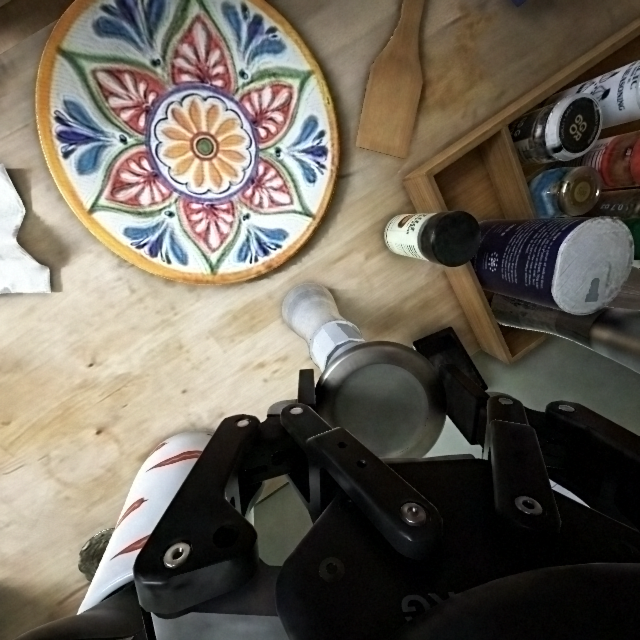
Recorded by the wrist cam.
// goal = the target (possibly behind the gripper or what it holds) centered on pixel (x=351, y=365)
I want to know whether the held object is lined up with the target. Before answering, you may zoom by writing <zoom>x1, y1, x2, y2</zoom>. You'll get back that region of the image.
<zoom>260, 270, 470, 480</zoom>
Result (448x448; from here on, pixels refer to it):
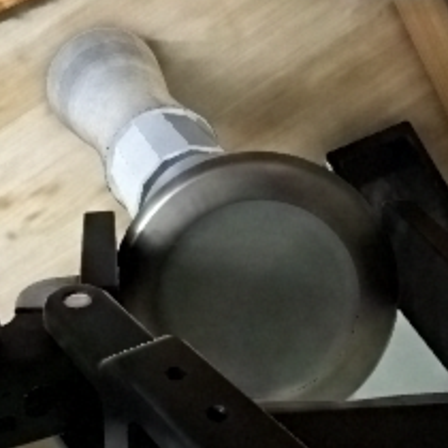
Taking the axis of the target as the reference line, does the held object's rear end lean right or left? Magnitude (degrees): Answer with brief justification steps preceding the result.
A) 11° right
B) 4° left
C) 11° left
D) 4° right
Leading end at (216, 228)
50 mm back along its center line: (247, 280)
If it were straight, that would be at (284, 317)
The difference has a component of 37.1 px left
At about 3.91 px/mm, that's 37.1 / 3.91 = 9.5 mm
Its rear end leans asin(9.5 / 50) = 11° that way, so its leading end points right
=> C
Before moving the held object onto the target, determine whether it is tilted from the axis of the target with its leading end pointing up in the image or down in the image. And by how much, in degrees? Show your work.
Leading end at (216, 228)
50 mm back along its center line: (247, 280)
If it were straight, that would be at (284, 317)
The difference has a component of 37.2 px up in the image
At about 3.67 px/mm, that's 37.2 / 3.67 = 10.1 mm
Its rear end leans asin(10.1 / 50) = 12° that way, so its leading end points down in the image
=> Down, 12°
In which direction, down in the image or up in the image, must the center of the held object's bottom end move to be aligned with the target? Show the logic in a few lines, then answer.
Leading end at (216, 228), target at (194, 203)
Gap along the axis ≈ 24.5 mm
Pushed straight on, it lands at (192, 197)
Its miss has a component of 6.7 px up in the image
Scale that way ≈ 2.69 px/mm
Offset = 6.7 / 2.69 = 2.5 mm
=> Down
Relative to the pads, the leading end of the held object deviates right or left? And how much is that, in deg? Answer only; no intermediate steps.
Right, 1°
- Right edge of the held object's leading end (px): (293, 224)
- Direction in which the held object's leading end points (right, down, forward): [-0.02, -0.08, 1.00]
